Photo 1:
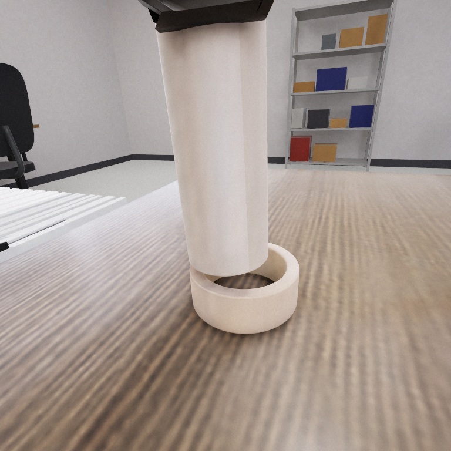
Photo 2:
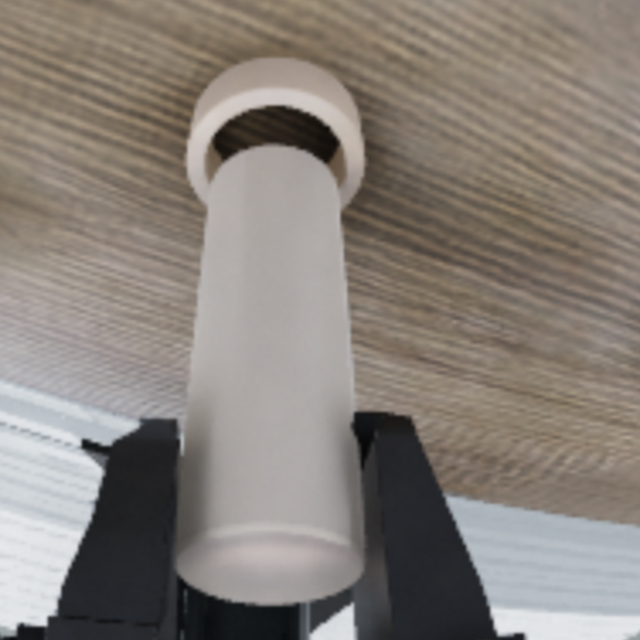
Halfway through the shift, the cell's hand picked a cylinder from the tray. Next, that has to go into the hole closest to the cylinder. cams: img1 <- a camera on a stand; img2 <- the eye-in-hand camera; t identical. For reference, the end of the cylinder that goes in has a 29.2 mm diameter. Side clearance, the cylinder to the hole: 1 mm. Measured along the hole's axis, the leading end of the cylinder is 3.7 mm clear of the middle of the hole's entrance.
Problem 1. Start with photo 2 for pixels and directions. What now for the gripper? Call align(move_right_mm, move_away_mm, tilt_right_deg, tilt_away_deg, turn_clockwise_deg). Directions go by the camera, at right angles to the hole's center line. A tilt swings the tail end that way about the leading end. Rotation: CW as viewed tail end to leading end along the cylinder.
align(0.2, -5.6, 0, -2, 0)
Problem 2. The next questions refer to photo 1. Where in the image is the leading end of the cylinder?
(228, 254)
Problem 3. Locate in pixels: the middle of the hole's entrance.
(243, 262)
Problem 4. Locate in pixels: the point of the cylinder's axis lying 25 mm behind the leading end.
(223, 188)
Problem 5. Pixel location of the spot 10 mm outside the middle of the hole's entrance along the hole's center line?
(243, 238)
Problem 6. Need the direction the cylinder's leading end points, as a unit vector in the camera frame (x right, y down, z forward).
[0.07, 0.92, 0.40]
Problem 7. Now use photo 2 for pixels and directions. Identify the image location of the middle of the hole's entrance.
(275, 166)
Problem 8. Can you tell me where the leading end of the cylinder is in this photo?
(273, 196)
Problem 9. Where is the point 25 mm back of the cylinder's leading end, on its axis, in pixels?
(272, 274)
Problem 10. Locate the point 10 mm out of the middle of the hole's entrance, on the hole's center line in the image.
(275, 193)
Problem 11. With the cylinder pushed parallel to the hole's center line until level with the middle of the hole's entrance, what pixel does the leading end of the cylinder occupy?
(274, 186)
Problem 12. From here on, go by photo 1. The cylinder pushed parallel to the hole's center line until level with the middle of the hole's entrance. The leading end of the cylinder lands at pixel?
(228, 263)
